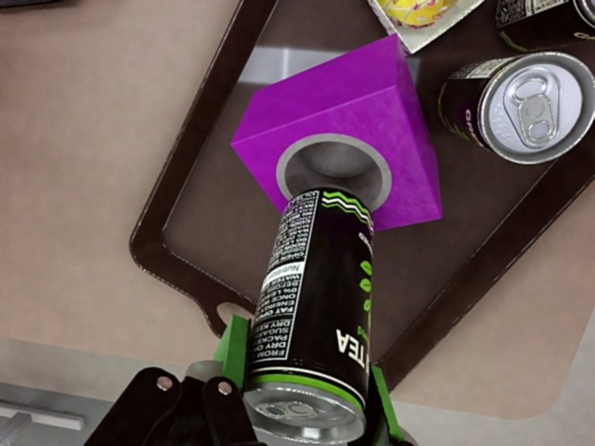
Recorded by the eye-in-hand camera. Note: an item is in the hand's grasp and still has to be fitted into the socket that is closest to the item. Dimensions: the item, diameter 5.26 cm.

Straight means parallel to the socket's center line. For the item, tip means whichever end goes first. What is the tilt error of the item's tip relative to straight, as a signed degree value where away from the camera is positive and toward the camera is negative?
+4°
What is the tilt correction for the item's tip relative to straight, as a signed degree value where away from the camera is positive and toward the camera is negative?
-4°
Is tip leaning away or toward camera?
away
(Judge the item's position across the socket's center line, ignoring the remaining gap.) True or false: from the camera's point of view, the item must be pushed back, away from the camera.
False
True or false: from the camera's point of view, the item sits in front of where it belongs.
False
